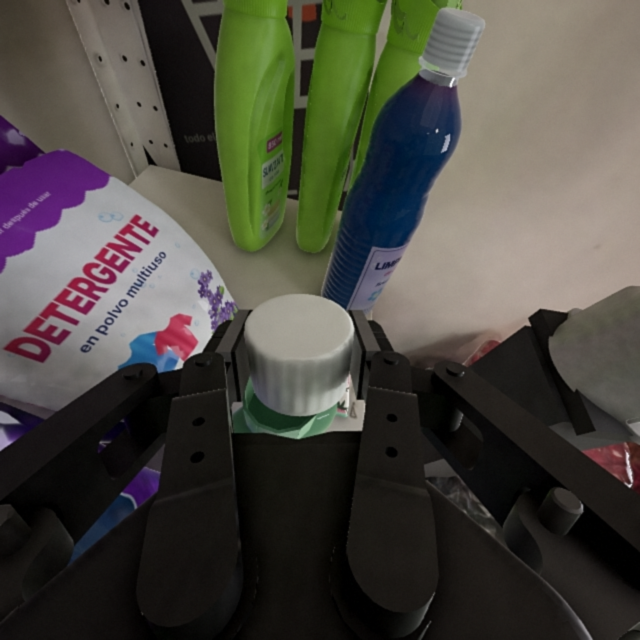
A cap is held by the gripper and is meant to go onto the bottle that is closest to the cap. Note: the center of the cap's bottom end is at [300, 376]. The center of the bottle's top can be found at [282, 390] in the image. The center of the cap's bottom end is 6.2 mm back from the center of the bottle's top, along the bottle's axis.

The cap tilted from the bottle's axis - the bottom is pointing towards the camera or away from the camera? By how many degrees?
Towards, 16 deg
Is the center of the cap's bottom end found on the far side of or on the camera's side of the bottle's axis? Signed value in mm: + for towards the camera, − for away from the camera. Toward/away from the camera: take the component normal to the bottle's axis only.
-5.8
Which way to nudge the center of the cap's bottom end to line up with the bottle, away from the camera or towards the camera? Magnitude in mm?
Towards, 5.8 mm
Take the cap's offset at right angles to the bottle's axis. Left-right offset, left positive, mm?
-6.9 mm
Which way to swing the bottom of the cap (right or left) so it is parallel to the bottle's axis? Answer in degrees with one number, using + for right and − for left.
-8
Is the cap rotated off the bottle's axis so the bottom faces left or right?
Right
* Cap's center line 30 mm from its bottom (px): [300, 326]
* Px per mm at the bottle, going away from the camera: 2.1
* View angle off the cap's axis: 39 deg
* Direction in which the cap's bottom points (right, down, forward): [-0.04, 0.77, 0.64]
